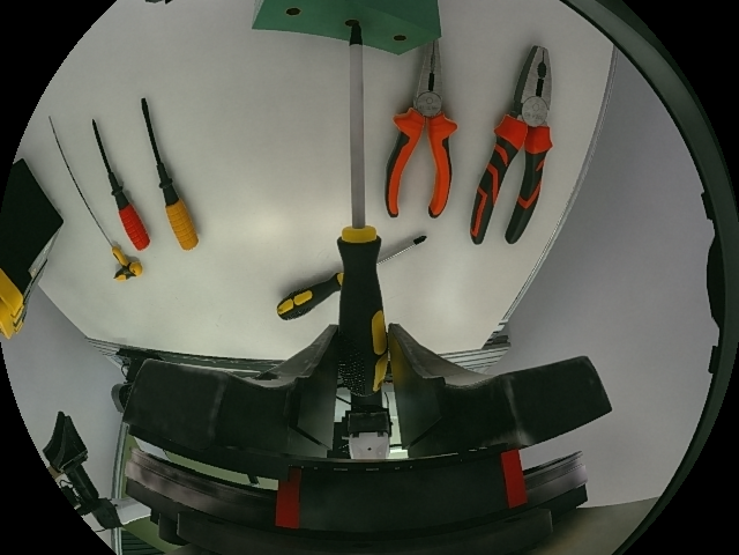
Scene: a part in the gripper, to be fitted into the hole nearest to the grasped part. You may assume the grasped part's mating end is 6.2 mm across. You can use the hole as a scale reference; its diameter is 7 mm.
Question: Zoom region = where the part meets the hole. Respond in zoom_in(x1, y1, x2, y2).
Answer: zoom_in(260, 0, 380, 120)
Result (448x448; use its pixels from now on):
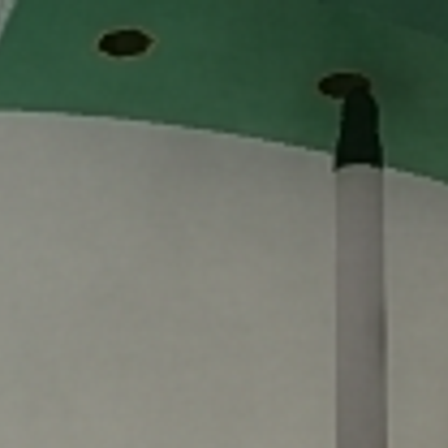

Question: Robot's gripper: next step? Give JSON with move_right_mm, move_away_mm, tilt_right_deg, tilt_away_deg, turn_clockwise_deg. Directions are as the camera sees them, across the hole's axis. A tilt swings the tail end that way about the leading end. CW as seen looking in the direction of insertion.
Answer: {"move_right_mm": -1.7, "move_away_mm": 4.0, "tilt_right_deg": 0, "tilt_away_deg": -1, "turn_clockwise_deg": 0}
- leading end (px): (358, 87)
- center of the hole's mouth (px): (344, 85)
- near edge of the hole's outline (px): (344, 72)
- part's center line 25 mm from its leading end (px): (359, 244)
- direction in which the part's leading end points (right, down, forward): [-0.01, -0.92, -0.39]
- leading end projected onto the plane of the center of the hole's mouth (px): (358, 70)
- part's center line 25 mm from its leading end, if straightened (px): (360, 243)
